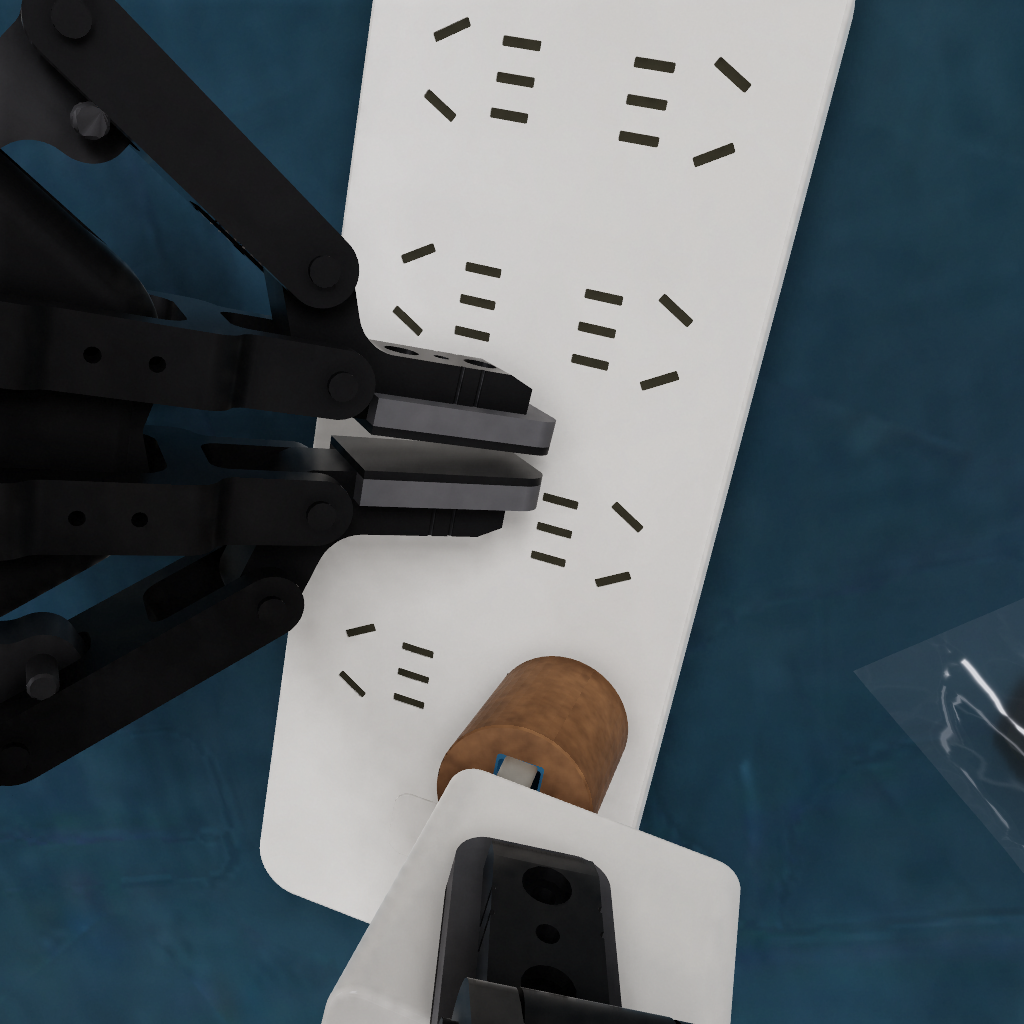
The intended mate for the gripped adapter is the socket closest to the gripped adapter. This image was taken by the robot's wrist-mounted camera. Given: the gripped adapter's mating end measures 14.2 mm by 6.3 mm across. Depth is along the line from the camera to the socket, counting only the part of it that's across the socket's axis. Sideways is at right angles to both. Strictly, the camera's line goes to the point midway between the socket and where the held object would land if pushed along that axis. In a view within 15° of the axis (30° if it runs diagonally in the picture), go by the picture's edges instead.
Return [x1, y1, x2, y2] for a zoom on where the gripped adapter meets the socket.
[410, 670, 670, 930]
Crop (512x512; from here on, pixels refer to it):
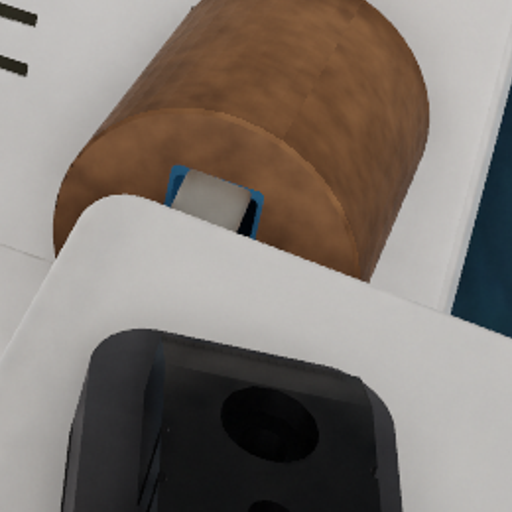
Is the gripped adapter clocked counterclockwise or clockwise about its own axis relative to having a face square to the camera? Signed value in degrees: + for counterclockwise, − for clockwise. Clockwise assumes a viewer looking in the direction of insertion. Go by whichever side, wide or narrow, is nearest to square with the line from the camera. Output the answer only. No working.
6
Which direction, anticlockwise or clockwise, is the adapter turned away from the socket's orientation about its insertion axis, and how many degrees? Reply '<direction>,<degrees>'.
clockwise,4
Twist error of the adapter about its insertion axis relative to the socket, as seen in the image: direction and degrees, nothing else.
clockwise 4°
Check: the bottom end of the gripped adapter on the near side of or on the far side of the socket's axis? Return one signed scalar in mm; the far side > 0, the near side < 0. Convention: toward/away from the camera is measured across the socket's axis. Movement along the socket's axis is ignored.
-4.4
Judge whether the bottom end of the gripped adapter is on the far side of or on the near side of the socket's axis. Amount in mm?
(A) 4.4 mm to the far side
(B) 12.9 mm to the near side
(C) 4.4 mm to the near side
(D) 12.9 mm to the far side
C
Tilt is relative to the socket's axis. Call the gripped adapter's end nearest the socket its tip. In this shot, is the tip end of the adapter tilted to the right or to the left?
It's tilted to the left.
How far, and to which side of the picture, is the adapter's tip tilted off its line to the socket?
4° to the left
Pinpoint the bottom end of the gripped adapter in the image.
x=203, y=237
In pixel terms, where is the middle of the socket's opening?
x=200, y=259
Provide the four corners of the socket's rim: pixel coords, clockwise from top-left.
x=175, y=172, x=258, y=200, x=225, y=345, x=145, y=316
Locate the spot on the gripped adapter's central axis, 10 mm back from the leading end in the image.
x=174, y=301
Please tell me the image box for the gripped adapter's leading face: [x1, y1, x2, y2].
[154, 165, 254, 308]
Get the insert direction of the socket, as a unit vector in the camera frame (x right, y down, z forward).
[0.29, -0.23, 0.93]
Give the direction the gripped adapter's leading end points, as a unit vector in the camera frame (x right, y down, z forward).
[0.26, -0.31, 0.91]
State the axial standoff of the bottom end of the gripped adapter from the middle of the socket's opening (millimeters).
3.2
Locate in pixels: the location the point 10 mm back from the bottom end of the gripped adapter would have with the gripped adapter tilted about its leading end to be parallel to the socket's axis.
x=170, y=292
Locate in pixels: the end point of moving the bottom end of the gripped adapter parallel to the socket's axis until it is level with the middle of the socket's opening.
x=213, y=221
